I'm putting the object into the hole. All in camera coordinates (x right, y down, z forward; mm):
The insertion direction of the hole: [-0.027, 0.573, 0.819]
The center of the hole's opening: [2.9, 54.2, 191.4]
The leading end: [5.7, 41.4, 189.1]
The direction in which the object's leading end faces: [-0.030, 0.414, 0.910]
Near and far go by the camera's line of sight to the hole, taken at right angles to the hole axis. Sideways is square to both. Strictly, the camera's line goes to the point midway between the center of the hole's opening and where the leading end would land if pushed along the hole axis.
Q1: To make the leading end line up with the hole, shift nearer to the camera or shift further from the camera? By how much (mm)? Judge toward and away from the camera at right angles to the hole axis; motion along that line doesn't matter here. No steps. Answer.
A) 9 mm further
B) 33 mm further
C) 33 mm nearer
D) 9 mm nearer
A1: D

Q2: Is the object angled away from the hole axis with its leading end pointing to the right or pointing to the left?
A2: Left

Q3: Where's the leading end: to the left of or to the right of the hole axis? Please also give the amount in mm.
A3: 1 mm right

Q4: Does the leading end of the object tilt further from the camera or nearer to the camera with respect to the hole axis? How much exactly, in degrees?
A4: 10° further
